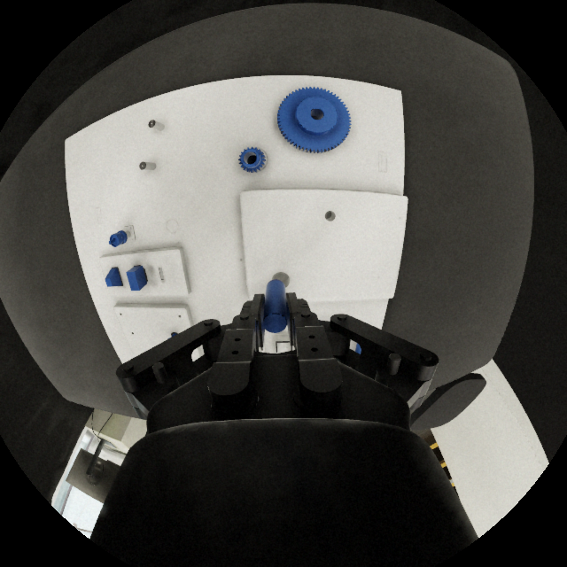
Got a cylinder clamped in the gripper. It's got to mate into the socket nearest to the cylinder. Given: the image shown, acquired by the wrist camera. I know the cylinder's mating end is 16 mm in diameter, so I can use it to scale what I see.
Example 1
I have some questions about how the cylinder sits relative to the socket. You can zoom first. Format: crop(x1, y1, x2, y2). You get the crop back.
crop(220, 230, 330, 340)
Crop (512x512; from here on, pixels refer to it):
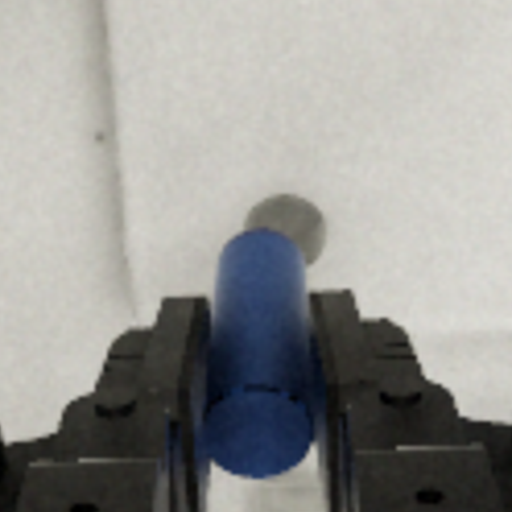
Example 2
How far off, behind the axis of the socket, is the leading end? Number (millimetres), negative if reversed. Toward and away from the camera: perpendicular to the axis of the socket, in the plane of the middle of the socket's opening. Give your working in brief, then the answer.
Leading end at [261, 267], socket at [284, 234]
Gap along the axis ≈ 20.9 mm
Pushed straight in, it lands at [262, 220]
Its miss has a component of 13.4 px toward the viewer
Scale that way ≈ 4.63 px/mm
Offset = 13.4 / 4.63 = 2.9 mm
So: -2.9
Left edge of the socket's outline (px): [242, 233]
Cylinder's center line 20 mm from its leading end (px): [260, 324]
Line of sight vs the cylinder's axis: 27 degrees
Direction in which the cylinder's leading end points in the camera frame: [-0.02, -0.44, 0.90]
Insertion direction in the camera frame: [-0.02, -0.42, 0.91]
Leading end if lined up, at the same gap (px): [285, 282]
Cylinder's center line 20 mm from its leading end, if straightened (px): [259, 322]
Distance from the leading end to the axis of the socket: 5.3 mm
